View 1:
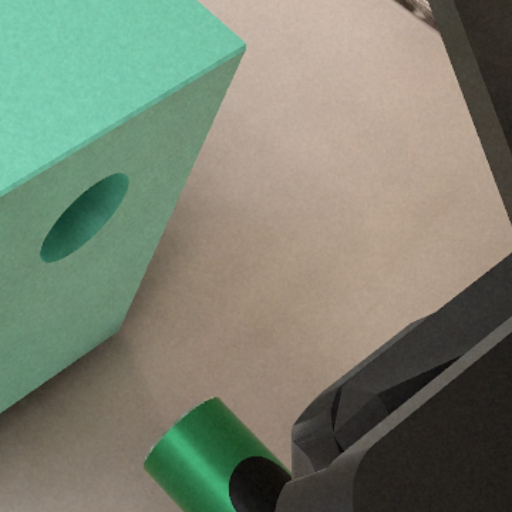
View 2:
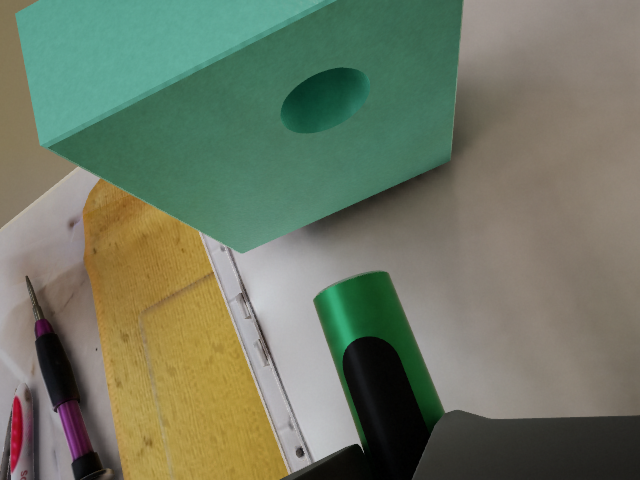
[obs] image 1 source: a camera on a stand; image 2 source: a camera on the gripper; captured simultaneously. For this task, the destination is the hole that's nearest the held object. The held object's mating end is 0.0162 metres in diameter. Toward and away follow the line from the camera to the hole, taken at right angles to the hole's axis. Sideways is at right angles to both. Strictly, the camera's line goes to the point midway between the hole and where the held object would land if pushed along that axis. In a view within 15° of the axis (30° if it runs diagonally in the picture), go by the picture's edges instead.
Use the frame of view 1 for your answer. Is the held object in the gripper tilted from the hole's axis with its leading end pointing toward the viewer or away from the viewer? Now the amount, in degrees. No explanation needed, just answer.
away, 1.4 deg

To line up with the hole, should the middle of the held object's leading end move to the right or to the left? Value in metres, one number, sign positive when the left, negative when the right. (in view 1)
-0.0131

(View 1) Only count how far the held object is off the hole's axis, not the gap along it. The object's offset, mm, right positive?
-13.1 mm

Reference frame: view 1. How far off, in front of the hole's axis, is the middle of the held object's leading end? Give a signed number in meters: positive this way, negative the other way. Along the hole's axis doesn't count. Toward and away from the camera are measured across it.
-0.0013

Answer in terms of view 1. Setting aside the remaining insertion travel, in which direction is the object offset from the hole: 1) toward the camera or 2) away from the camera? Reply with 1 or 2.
2

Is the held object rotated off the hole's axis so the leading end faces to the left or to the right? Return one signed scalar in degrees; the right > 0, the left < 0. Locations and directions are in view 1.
0.8
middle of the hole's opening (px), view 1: (85, 218)
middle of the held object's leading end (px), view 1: (178, 430)
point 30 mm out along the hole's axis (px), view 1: (217, 348)
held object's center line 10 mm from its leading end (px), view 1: (223, 478)
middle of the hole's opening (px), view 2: (325, 103)
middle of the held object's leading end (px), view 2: (349, 284)
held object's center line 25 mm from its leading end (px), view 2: (397, 412)
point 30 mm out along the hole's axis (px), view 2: (383, 233)
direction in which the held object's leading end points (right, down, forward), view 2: [-0.32, -0.89, 0.32]
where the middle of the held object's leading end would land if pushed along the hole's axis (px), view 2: (292, 142)
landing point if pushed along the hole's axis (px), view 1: (29, 277)

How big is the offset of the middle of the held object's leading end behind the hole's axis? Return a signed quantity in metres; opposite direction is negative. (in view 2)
0.0089

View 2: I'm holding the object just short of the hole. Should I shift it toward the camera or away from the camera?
I should shift it toward the camera.
